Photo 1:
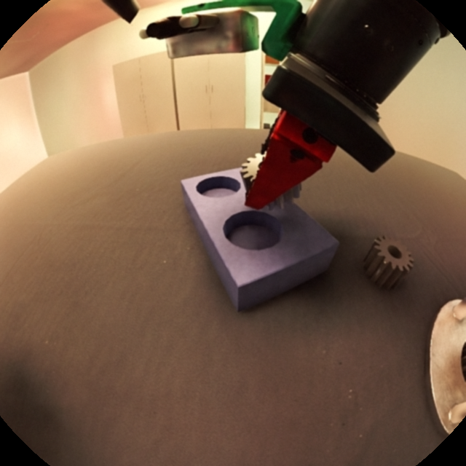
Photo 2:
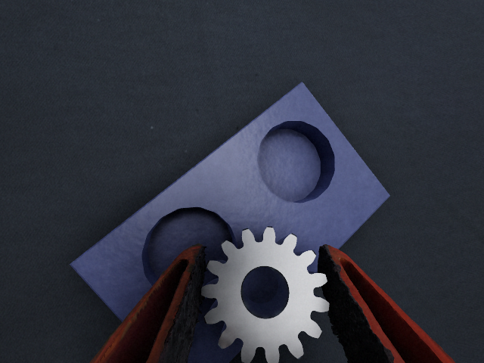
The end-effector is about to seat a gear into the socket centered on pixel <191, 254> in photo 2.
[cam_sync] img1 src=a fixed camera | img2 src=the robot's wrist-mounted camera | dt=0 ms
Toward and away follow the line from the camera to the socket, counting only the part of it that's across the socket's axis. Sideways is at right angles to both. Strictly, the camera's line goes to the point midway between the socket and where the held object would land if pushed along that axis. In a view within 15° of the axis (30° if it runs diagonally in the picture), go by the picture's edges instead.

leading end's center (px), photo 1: [274, 191]
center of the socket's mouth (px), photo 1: [253, 228]
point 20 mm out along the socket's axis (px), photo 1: [255, 204]
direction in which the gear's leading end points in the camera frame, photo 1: [0.28, 0.62, 0.73]
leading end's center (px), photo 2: [260, 283]
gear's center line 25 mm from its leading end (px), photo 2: [264, 291]
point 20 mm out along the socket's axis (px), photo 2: [191, 265]
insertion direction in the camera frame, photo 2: [-0.20, 0.08, 0.98]
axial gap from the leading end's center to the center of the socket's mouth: 16 mm
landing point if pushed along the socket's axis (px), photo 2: [251, 272]
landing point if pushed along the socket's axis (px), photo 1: [272, 208]
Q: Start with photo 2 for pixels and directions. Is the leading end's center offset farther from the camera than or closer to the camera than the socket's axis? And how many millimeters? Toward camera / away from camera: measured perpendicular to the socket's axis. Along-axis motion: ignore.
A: farther, 22 mm
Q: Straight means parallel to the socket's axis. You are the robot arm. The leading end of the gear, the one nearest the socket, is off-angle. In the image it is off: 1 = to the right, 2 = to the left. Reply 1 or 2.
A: 1
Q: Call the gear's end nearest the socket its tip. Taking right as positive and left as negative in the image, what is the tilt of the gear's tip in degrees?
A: 5°
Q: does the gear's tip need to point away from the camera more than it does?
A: no
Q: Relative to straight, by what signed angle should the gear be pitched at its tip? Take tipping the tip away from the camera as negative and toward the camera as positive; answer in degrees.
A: +17°
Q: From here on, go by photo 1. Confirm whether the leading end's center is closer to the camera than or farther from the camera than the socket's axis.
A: farther
